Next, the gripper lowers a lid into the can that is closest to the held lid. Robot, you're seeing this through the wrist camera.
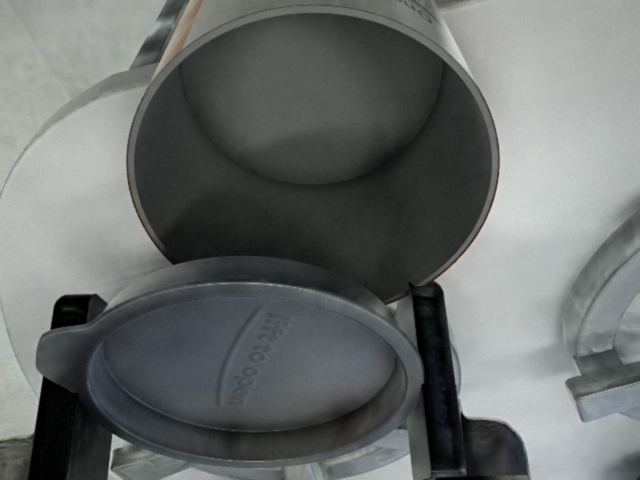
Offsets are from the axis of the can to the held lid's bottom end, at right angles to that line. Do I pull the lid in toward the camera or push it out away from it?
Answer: Pull it in toward the camera, 34.4 mm.

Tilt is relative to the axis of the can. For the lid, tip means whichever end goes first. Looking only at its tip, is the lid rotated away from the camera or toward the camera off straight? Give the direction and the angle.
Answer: Toward the camera, 5.3°

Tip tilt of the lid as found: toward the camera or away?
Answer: As found, the tip is tilted 5.3° toward the camera.

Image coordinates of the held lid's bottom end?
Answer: (252, 358)

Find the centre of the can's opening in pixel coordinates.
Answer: (313, 190)

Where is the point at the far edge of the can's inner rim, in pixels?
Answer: (303, 311)

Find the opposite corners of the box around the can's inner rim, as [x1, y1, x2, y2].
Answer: [134, 14, 492, 309]

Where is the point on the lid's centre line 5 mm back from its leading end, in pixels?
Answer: (251, 380)

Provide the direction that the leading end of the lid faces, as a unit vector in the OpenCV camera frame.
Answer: [-0.03, -0.71, 0.70]

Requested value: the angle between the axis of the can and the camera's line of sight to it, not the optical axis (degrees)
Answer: 35.4°

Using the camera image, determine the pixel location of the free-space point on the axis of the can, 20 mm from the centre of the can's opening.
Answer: (315, 269)

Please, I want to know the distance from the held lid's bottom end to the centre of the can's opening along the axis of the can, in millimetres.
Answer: 9.9 mm

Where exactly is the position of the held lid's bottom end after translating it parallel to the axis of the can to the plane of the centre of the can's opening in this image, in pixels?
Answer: (255, 321)
